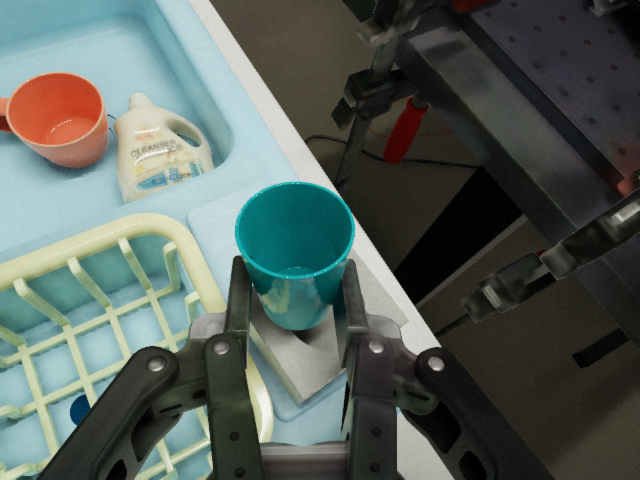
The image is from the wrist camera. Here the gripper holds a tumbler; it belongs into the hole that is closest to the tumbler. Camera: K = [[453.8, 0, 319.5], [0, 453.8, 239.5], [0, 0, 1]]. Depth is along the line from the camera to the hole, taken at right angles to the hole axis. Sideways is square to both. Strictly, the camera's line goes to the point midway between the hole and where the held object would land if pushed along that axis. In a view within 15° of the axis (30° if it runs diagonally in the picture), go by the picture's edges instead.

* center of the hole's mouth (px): (325,307)
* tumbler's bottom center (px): (297,298)
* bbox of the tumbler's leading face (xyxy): [262, 267, 333, 331]
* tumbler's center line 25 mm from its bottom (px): (296,268)
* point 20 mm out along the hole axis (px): (332,294)
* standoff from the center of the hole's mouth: 5 mm
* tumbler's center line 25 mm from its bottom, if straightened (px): (303,278)
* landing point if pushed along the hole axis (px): (296,301)
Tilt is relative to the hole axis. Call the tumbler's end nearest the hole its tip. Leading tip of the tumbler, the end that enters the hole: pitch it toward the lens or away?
Away
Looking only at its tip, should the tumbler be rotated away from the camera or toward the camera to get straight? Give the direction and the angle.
Away from the camera, 7°
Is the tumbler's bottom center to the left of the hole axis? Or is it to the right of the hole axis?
left
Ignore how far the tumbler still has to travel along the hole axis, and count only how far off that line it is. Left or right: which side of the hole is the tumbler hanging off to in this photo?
left
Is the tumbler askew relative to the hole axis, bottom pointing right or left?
right
